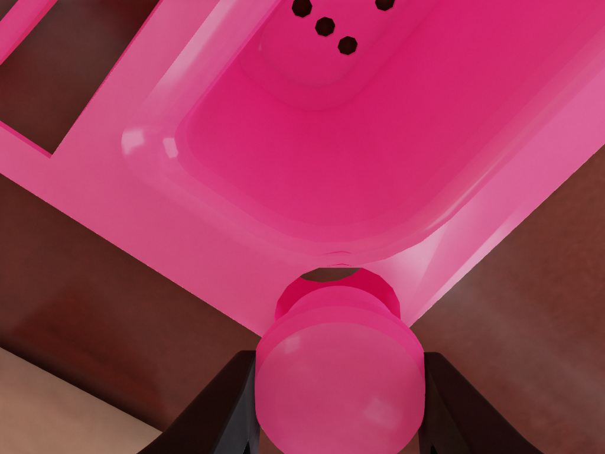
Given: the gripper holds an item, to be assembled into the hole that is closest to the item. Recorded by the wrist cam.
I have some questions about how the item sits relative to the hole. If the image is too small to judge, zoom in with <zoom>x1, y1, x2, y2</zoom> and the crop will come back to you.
<zoom>180, 170, 460, 450</zoom>
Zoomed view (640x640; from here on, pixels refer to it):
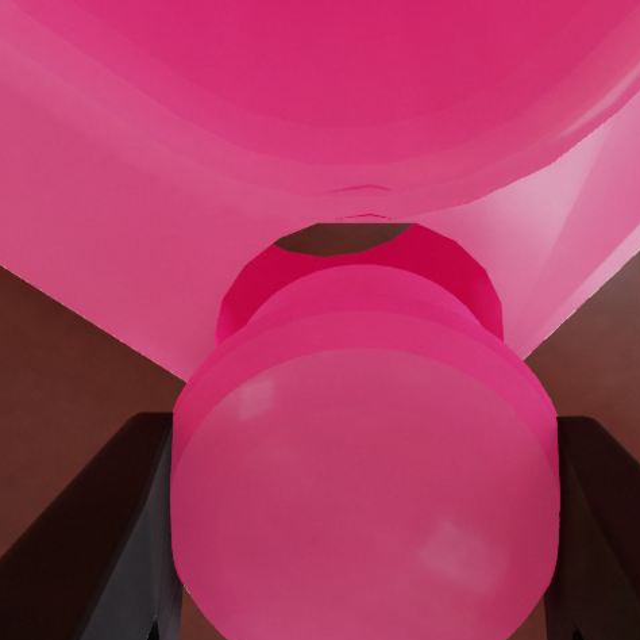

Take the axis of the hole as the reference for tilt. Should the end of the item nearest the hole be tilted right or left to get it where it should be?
left

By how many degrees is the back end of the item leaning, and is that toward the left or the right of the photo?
4.2°, toward the left.

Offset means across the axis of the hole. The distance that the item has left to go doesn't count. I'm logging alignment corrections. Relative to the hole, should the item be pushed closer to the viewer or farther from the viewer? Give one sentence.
It should be pushed closer to the viewer.

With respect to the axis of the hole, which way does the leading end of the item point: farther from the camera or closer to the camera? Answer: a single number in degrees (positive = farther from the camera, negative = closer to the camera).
+10.4
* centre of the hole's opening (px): (359, 336)
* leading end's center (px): (363, 390)
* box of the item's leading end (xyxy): [228, 264, 500, 509]
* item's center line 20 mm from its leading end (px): (363, 525)
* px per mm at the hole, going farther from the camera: 9.9
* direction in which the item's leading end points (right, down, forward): [0.05, -0.31, 0.95]
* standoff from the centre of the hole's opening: 5.0 mm
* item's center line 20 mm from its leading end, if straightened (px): (391, 565)
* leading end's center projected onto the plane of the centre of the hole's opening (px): (357, 354)
